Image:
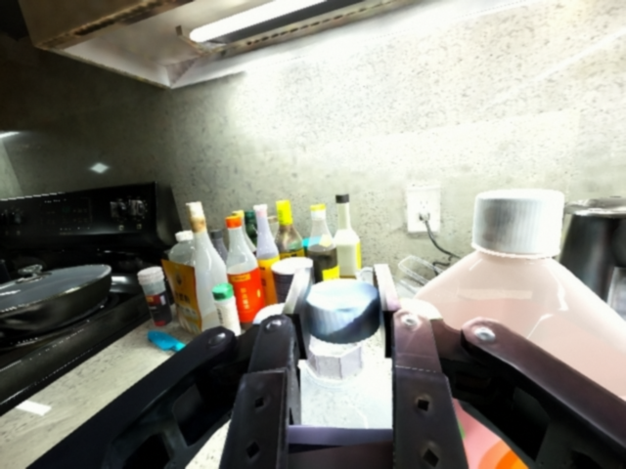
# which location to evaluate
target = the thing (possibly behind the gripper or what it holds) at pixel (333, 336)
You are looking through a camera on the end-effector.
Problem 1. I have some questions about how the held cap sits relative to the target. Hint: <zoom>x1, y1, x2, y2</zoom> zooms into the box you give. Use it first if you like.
<zoom>280, 240, 430, 390</zoom>
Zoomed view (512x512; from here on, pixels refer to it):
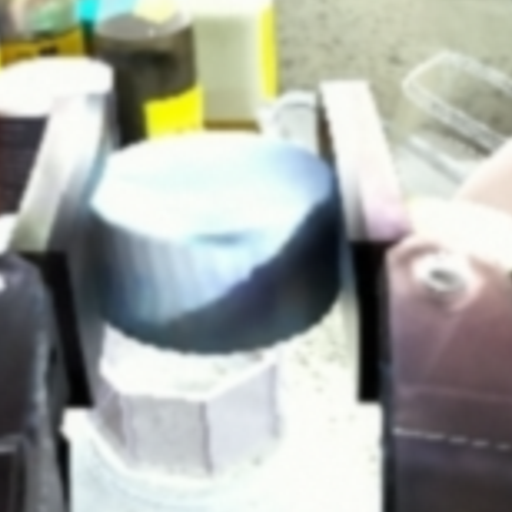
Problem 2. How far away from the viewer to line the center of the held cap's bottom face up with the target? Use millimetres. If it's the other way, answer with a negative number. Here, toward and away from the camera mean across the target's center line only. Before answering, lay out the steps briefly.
Lower end at (213, 278), target at (181, 329)
Gap along the axis ≈ 6.9 mm
Pushed straight on, it lands at (217, 325)
Its miss has a component of 1.3 px away from the viewer
Scale that way ≈ 4.89 px/mm
Offset = 1.3 / 4.89 = 0.3 mm
Answer: -0.3
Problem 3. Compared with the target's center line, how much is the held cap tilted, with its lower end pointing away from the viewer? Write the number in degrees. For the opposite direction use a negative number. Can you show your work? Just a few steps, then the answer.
Lower end at (213, 278)
10 mm back along its center line: (207, 207)
If it were straight, that would be at (207, 209)
The difference has a component of 2.1 px away from the viewer
At about 4.03 px/mm, that's 2.1 / 4.03 = 0.5 mm
Its tail end leans asin(0.5 / 10) = 3° that way, so its lower end points toward the viewer
Answer: -3
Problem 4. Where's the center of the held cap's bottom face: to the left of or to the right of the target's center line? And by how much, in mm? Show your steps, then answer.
Lower end at (213, 278), target at (181, 329)
Gap along the axis ≈ 6.9 mm
Pushed straight on, it lands at (217, 325)
Its miss has a component of 36.2 px to the right
Scale that way ≈ 7.6 px/mm
Offset = 36.2 / 7.6 = 4.8 mm
Answer: 4.8 mm right
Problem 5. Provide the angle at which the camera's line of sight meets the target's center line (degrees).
54
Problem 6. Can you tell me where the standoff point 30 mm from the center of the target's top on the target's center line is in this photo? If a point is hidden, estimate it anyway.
(160, 117)
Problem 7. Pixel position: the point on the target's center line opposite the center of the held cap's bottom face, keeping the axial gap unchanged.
(176, 282)
